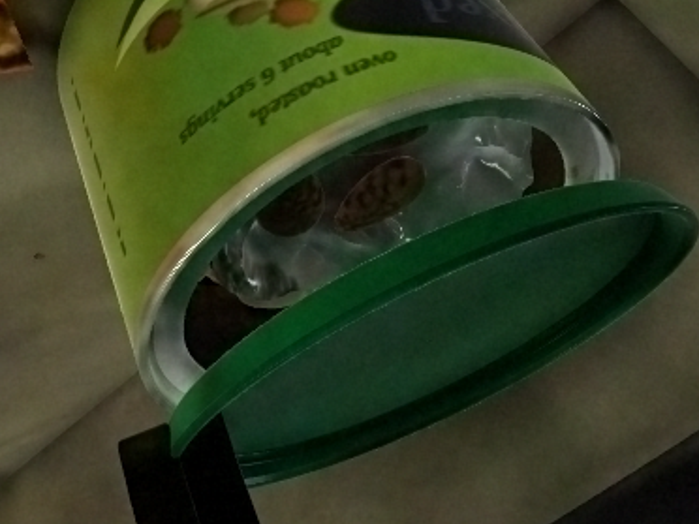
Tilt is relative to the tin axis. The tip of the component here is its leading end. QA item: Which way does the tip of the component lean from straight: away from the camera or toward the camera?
The tip leans 8.8° toward the camera.

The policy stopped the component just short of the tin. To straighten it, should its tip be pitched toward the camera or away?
Its tip should be pitched away from the camera.

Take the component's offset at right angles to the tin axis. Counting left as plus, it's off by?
-1 mm

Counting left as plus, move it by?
1 mm

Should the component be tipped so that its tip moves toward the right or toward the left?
Its tip should move toward the left.

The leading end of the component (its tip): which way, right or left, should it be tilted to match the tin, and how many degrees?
Left, 2.5°

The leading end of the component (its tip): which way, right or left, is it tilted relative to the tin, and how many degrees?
Right, 2.5°
